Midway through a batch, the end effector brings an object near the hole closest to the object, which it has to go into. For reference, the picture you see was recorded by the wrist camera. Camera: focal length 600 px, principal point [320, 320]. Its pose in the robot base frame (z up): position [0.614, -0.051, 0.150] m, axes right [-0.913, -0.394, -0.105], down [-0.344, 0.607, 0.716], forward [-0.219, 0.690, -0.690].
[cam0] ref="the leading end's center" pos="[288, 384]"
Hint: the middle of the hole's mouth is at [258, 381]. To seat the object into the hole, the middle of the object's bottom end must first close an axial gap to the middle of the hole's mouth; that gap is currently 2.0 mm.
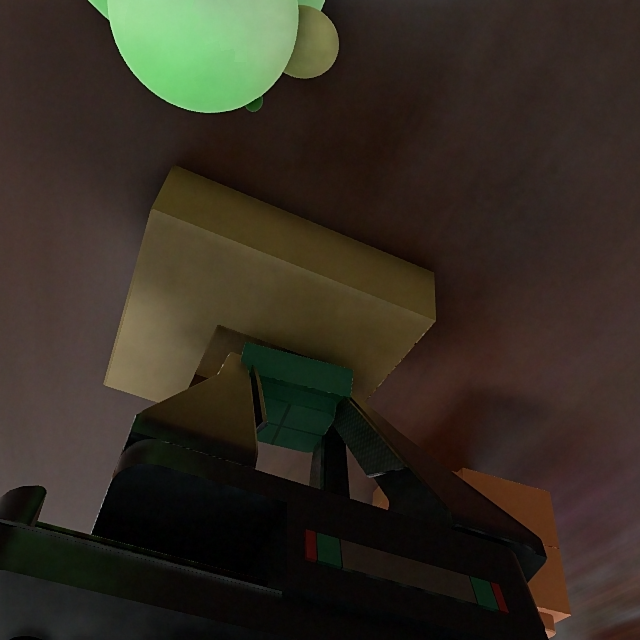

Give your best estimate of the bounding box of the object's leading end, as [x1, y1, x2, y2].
[229, 341, 353, 420]
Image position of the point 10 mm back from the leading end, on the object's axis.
[282, 413]
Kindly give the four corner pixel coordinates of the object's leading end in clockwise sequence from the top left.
[245, 341], [353, 369], [324, 420], [229, 397]
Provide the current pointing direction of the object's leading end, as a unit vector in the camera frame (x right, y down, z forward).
[0.13, -0.77, 0.63]
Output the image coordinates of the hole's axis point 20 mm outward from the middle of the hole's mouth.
[245, 437]
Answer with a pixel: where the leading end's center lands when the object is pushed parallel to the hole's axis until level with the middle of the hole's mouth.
[289, 379]
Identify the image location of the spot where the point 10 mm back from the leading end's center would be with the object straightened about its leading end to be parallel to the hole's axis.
[283, 411]
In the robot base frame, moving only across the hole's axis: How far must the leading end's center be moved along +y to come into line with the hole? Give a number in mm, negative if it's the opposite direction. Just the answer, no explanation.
5.9
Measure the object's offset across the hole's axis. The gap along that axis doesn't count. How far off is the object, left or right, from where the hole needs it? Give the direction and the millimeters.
9.0 mm right
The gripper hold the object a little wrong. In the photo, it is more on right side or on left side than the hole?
Right side
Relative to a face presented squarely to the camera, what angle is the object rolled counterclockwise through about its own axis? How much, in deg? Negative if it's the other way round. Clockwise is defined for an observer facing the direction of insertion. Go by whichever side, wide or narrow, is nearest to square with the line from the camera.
-7
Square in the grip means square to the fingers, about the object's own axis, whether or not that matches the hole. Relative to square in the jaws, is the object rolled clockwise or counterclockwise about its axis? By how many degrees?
8 deg counterclockwise
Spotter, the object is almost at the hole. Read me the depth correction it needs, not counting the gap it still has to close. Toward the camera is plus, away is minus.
-4.0 mm
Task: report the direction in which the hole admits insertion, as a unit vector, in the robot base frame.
[0.00, 0.00, -1.00]
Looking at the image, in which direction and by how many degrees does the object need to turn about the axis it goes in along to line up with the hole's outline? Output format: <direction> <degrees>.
clockwise 8
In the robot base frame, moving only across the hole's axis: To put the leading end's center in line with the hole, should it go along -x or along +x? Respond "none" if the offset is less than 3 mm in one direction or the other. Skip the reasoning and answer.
+x
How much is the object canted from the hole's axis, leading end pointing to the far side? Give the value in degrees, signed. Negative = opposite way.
-5
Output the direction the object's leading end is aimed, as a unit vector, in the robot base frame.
[0.01, -0.08, -1.00]
